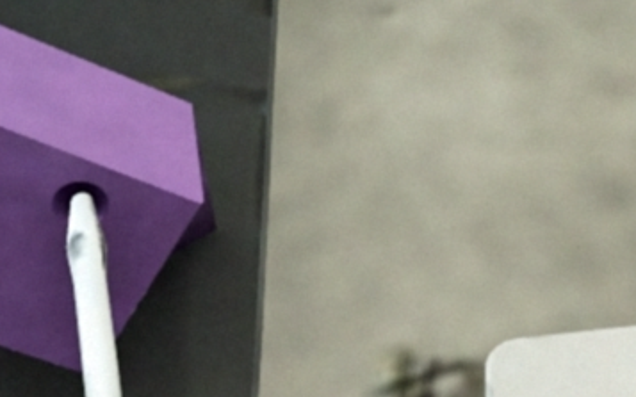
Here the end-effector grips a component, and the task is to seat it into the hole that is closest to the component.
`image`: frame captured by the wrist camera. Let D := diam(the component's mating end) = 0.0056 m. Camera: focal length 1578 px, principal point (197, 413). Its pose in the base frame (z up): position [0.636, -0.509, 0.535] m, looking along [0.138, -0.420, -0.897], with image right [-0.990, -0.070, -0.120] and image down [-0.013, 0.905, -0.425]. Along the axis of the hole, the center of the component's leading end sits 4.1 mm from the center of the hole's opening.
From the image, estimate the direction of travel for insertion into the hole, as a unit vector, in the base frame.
[0.18, -0.93, -0.34]

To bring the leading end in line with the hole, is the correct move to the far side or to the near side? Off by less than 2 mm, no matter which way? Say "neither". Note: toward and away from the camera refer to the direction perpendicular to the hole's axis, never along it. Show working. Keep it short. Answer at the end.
Leading end at (82, 201), hole at (80, 204)
Gap along the axis ≈ 4.1 mm
Pushed straight in, it lands at (81, 185)
Its miss has a component of 19.0 px to the near side
Scale that way ≈ 5.38 px/mm
Offset = 19.0 / 5.38 = 3.5 mm
So: far side

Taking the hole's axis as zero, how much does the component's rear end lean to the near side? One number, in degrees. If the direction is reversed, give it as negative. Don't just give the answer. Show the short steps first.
If it were straight, the component would be seen about 37° from end-on
It's seen about 35° from end-on
Its rear end leans 37 - 35 = 2° to the near side, so its leading end points to the far side
So: +2

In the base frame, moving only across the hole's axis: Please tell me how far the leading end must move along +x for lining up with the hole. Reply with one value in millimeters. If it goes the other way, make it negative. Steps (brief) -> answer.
Move right ≈ -0.3 mm, along [-0.98, -0.13, -0.17]
Move to the far side ≈ 3.5 mm, along [0.11, 0.36, -0.93]
x: -0.3 × -0.98 + 3.5 × 0.11 = 0.7 mm
So: +0.7

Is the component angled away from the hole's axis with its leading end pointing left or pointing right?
left

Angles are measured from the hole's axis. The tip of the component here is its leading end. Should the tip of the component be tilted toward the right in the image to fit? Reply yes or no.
yes

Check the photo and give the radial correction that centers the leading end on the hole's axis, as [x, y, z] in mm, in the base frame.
[0.7, 1.3, -3.2]

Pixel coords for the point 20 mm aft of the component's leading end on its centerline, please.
(91, 284)

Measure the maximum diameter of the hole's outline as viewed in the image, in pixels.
58 px

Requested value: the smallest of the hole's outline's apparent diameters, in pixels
46 px

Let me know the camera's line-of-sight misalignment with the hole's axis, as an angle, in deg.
37 degrees

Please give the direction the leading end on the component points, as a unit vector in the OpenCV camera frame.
[-0.12, -0.67, 0.73]

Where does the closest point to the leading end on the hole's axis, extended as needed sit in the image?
(80, 220)
